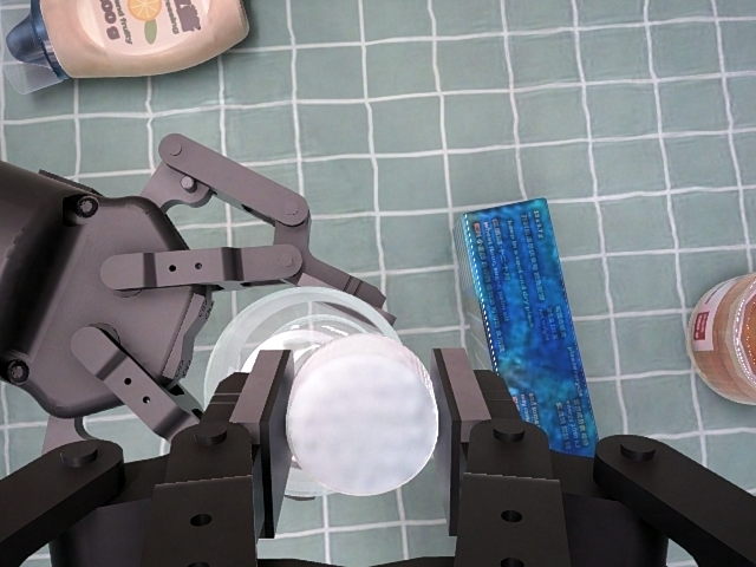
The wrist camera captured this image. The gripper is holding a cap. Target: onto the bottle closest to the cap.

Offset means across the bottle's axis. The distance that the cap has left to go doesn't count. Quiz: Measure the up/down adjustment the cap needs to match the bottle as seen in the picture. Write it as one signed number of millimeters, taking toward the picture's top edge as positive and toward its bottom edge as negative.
+0.7 mm
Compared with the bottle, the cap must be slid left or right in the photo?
Left
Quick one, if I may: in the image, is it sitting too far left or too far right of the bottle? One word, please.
right
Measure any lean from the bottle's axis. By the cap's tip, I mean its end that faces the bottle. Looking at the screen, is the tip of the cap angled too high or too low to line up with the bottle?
Too high
